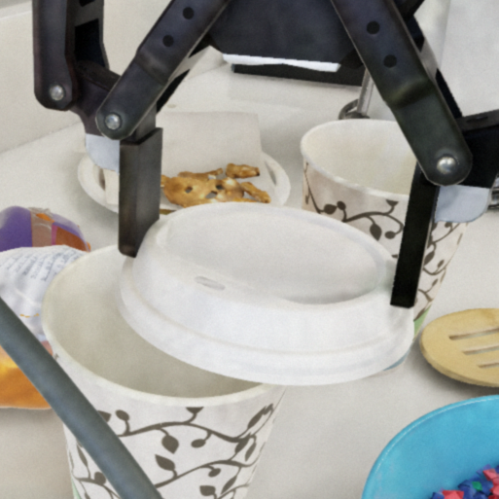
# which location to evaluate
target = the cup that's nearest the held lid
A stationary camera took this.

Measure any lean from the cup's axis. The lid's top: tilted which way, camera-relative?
Away from the camera.
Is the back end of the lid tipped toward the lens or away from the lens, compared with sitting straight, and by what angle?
Away from the lens, 6°
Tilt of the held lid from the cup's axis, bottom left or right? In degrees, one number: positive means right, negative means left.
1
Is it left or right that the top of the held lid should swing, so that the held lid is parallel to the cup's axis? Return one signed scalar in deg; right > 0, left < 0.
1
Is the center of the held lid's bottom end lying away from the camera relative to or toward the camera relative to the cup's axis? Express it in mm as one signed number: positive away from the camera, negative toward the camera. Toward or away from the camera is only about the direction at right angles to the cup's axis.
-4.5
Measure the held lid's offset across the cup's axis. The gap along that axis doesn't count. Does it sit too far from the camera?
No.
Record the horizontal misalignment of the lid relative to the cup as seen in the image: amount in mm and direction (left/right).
26.5 mm right
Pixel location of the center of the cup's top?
[175, 308]
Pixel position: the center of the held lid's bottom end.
[261, 298]
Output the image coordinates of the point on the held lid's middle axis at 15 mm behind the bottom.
[267, 255]
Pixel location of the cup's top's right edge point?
[313, 329]
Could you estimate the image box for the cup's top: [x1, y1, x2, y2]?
[40, 238, 311, 401]
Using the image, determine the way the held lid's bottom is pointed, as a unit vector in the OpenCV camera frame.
[-0.06, 0.90, 0.44]
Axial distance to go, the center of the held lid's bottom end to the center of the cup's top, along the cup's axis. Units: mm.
12.0 mm
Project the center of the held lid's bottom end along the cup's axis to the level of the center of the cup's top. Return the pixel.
[255, 328]
